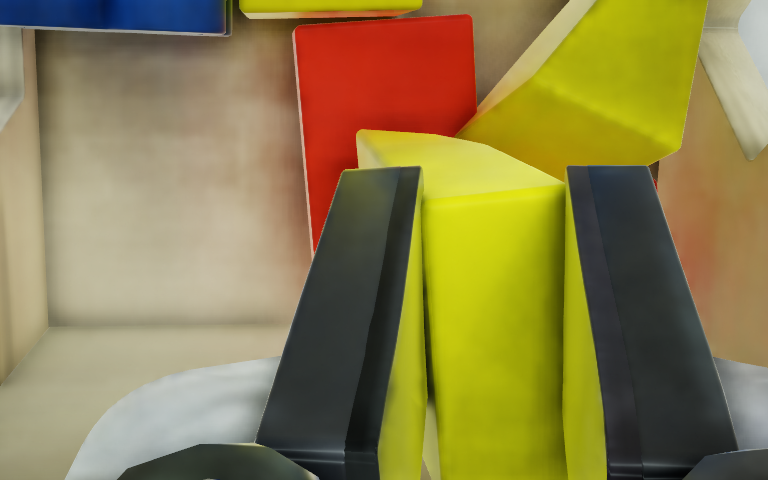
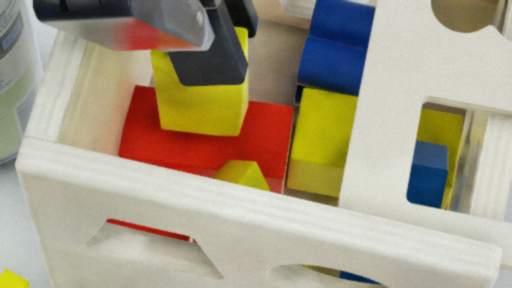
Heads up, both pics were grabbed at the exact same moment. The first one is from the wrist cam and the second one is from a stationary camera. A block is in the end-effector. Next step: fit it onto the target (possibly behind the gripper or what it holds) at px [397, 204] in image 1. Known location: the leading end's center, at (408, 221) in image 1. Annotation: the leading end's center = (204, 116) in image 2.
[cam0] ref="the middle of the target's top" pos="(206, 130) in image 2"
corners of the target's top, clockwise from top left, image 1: (292, 24), (474, 12), (491, 367), (324, 384)
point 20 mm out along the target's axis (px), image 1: (414, 227)
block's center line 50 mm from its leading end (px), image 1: (486, 319)
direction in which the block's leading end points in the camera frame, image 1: [-0.13, -0.21, 0.97]
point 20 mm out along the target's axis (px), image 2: (206, 106)
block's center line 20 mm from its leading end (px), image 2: (203, 93)
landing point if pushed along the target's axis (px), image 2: (204, 130)
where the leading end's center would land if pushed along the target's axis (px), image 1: (398, 208)

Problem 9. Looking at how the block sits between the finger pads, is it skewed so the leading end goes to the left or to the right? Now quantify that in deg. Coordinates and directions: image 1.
left, 14.2 degrees

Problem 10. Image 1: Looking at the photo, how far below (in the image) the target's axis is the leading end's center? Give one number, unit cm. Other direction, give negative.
0.1

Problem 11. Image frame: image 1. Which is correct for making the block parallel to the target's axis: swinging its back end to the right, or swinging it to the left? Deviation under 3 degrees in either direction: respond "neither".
neither

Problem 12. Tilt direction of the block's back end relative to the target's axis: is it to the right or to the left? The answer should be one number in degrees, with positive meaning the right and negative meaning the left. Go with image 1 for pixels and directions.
0.9

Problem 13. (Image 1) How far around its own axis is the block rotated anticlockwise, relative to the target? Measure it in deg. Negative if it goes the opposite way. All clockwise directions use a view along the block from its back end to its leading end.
1.0

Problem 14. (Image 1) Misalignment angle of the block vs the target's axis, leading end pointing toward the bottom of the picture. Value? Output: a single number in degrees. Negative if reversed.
-0.6

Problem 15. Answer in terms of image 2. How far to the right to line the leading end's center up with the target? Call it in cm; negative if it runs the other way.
0.1

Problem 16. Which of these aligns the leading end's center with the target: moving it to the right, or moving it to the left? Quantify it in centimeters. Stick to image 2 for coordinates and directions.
right, 0.1 cm
